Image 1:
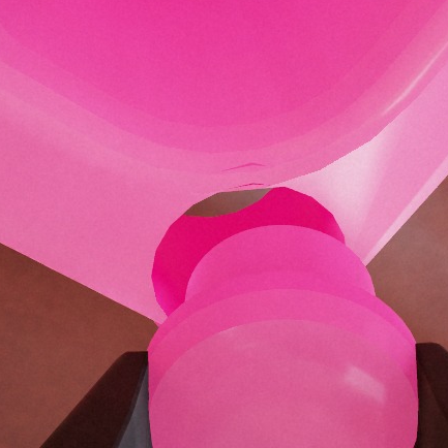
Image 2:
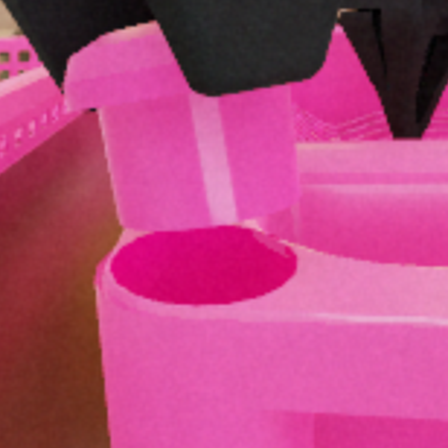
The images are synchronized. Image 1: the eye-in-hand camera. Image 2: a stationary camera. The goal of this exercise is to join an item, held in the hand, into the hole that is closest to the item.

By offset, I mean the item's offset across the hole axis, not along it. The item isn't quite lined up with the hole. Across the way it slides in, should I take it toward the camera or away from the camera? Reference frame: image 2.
away

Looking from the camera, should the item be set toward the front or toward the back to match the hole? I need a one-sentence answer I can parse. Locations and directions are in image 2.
It should be set toward the back.

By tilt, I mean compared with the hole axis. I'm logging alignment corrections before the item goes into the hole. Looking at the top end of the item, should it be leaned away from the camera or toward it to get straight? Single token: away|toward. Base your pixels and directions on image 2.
toward

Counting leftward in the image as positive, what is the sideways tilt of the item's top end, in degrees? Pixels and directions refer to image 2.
7°

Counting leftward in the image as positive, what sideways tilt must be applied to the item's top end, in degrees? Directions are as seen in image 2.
-7°

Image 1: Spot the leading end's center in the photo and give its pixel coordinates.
[280, 304]

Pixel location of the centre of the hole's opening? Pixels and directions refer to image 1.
[250, 267]

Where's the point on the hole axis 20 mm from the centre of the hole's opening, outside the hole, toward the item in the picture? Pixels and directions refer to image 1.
[285, 372]

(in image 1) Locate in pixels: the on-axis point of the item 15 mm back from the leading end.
[282, 392]

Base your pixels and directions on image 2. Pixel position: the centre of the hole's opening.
[202, 260]

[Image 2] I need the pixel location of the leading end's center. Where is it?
[209, 207]

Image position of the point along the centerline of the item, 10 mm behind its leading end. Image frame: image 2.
[196, 125]

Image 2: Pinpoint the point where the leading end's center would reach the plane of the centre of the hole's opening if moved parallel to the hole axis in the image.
[210, 266]

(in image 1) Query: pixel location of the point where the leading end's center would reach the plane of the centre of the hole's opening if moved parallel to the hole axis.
[267, 266]

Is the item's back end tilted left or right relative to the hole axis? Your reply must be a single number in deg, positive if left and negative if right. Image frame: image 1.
11

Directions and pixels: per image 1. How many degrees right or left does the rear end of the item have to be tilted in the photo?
11° right.

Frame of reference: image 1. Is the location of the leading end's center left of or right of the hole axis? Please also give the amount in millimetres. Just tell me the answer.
1.9 mm right

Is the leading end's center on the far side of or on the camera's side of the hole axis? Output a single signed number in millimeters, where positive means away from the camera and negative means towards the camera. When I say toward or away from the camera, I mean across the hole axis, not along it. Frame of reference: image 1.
0.7
